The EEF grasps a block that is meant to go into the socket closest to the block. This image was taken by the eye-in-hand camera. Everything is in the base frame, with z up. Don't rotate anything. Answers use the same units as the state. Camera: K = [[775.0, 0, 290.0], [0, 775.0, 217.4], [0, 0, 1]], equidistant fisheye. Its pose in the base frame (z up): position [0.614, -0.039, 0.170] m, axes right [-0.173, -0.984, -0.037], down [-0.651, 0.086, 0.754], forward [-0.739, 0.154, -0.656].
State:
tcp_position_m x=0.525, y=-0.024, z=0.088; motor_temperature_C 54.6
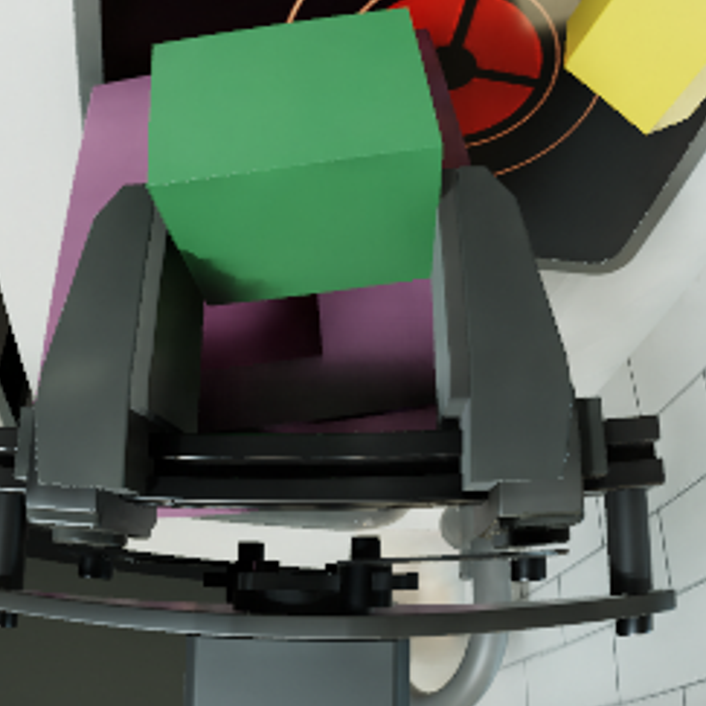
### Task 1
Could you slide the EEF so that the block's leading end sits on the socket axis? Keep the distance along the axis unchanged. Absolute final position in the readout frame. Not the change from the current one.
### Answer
x=0.525, y=-0.001, z=0.091

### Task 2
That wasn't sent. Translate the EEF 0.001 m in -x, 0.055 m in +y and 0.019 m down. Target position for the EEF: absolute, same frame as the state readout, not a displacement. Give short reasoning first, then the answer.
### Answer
Now at x=0.525, y=-0.024, z=0.088
Move by x=-0.001, y=0.055, z=-0.019
x: 0.525 - 0.001 = 0.524
y: -0.024 + 0.055 = 0.031
z: 0.088 - 0.019 = 0.069
=> x=0.524, y=0.031, z=0.069
